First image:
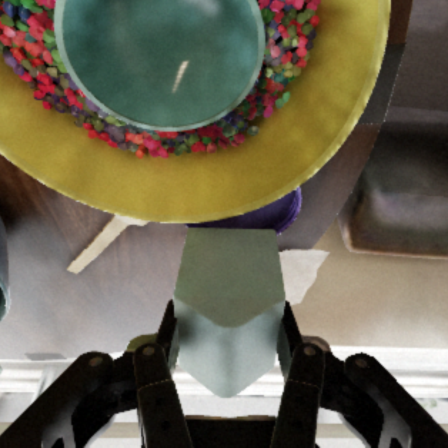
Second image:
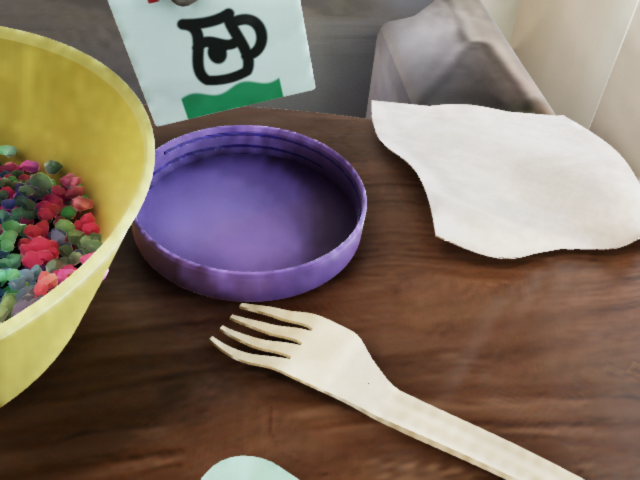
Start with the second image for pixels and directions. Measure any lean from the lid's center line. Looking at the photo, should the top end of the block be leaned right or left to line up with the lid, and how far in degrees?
Right, 13°
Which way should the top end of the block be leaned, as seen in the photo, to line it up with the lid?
Right
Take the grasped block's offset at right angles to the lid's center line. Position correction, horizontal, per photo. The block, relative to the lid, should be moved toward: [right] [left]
Right
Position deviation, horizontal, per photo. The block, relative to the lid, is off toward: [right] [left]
Left
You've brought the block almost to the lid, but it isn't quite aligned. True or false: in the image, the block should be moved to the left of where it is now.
False
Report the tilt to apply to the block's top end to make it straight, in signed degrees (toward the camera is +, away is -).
-3°
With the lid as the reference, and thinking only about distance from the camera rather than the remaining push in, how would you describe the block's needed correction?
Further from the camera
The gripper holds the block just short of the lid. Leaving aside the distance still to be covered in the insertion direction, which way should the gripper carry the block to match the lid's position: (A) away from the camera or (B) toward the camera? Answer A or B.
A
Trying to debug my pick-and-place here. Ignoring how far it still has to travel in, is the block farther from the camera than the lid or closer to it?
Closer
